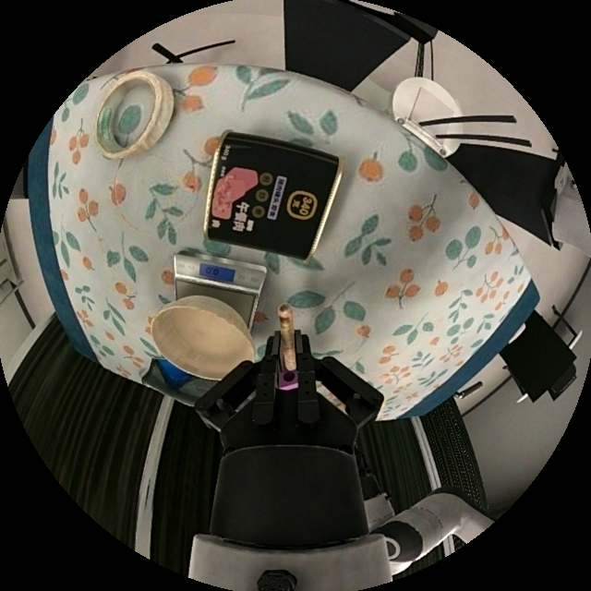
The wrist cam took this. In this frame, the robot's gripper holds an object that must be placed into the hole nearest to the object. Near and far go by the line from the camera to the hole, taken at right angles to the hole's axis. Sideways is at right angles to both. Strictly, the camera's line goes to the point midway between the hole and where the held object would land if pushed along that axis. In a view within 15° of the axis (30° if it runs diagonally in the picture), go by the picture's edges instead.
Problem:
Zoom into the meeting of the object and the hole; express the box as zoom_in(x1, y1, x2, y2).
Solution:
zoom_in(230, 300, 330, 400)
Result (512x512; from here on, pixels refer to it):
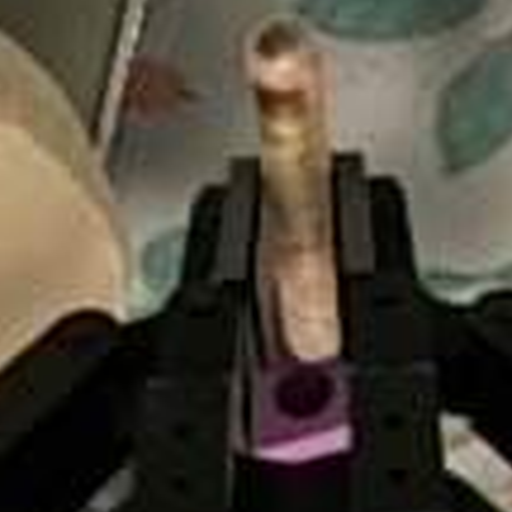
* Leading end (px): [316, 343]
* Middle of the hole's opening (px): [303, 393]
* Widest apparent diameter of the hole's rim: 61 px
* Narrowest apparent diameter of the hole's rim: 49 px
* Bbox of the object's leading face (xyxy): [291, 324, 342, 364]
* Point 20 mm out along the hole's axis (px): [280, 345]
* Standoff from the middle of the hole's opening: 9 mm
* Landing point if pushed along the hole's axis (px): [326, 365]

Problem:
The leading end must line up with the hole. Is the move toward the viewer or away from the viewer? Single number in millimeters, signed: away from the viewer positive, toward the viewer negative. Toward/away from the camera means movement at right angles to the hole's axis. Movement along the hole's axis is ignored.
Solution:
-5

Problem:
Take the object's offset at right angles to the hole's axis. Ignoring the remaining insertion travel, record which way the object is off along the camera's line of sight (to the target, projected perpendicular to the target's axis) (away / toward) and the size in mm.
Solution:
Away, 5 mm
